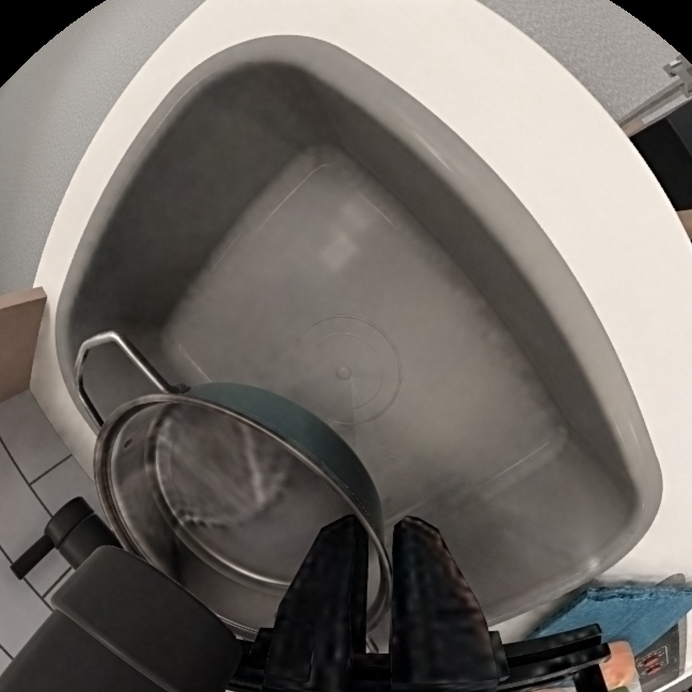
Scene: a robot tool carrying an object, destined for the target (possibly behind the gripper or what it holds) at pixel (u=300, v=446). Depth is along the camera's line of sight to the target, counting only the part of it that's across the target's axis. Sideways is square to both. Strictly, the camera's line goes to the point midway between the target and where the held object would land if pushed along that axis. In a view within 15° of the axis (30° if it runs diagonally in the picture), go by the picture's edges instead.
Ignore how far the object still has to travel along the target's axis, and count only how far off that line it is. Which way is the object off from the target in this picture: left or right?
left
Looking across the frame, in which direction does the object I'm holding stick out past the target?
To the left.
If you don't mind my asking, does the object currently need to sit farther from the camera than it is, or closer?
closer
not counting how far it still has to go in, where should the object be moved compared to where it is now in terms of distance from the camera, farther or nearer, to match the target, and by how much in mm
nearer, 27.4 mm
